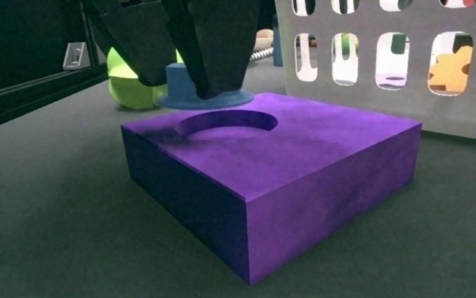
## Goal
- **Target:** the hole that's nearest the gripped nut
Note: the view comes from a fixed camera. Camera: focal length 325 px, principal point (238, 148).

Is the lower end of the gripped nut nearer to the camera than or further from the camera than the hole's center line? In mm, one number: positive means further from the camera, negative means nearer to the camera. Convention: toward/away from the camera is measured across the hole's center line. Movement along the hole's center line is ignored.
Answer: -5.6
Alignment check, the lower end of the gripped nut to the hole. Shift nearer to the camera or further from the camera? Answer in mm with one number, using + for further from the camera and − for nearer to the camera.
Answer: 5.6
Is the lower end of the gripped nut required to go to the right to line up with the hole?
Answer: yes
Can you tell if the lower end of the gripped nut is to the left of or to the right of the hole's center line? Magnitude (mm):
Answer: 6.9 mm left
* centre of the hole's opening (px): (227, 122)
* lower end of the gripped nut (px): (206, 100)
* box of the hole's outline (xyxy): [175, 109, 278, 140]
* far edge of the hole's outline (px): (224, 110)
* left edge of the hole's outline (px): (175, 126)
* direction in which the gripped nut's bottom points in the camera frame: [0.03, 0.94, 0.34]
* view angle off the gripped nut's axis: 79°
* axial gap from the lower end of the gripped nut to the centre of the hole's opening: 10.5 mm
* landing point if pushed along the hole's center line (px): (208, 128)
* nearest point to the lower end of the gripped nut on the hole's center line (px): (225, 95)
